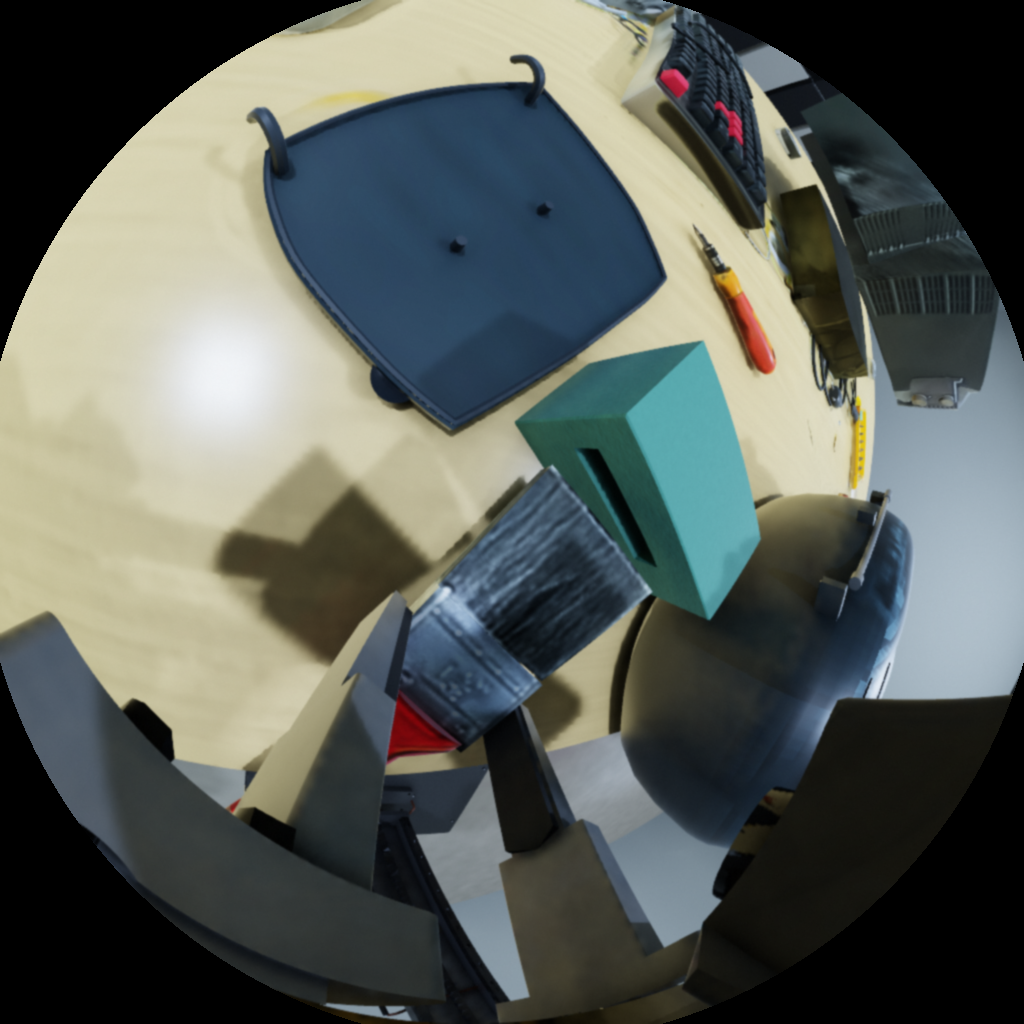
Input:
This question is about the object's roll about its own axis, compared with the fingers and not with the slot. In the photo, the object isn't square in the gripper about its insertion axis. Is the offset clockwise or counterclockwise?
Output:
Counterclockwise
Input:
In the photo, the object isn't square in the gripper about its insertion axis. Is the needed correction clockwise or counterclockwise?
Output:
Clockwise
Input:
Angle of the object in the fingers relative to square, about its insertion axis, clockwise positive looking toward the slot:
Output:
-4°
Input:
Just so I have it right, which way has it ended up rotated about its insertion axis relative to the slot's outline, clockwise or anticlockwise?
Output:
Anticlockwise
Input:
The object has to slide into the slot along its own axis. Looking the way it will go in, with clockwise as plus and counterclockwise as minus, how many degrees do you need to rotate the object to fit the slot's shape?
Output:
+18°
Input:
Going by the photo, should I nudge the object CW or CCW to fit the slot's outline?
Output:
Nudge it 18° CW.
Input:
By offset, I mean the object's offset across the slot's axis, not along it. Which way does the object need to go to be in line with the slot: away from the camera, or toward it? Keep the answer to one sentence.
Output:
It needs to go away from the camera.
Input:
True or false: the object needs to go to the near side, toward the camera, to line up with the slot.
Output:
False
